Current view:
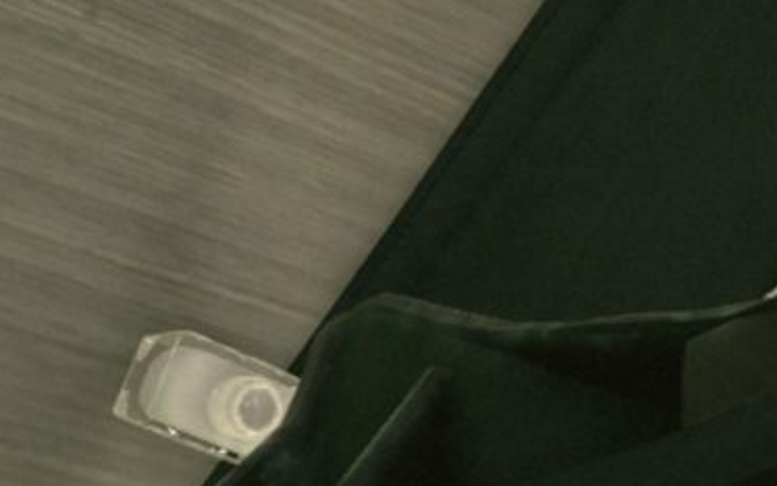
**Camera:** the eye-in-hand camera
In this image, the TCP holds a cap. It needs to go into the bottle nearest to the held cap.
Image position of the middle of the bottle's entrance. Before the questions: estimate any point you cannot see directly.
[258, 409]

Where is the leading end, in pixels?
[283, 394]

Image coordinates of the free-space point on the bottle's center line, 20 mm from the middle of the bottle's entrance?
[299, 414]

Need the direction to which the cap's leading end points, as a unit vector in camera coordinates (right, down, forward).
[-0.55, 0.09, 0.83]

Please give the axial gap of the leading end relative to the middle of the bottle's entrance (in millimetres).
1.5

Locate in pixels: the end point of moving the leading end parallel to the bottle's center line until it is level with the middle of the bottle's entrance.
[280, 394]

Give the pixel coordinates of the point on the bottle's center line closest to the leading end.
[261, 409]

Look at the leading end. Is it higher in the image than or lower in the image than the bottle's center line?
Higher

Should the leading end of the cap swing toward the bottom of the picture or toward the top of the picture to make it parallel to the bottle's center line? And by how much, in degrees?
Can't tell exactly from this view: probably between 18° up and 20° down. I'd look again from closer, or from another side.

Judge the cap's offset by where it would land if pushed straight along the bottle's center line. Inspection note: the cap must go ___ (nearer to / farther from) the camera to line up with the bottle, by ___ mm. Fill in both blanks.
Nearer to, 4.0 mm

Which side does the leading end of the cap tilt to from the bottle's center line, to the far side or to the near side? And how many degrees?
Hard to tell from this view: probably between 31° to the near side and 9° to the far side. I'd look again from closer, or from another side.

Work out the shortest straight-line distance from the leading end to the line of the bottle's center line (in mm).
5.1
